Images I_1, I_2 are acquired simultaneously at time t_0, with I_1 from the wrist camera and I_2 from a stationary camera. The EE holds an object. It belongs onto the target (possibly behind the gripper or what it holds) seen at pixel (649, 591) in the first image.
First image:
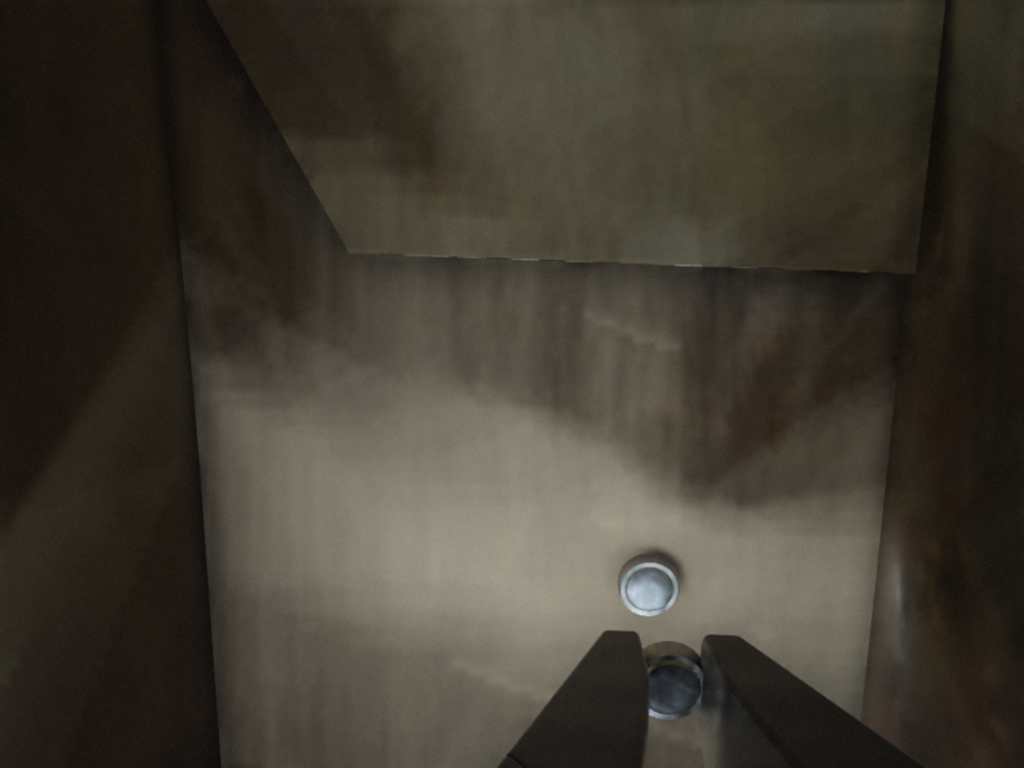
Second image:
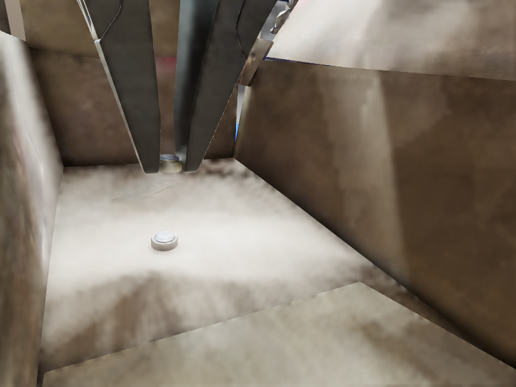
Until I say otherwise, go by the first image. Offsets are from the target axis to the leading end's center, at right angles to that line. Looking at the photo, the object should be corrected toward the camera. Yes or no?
No
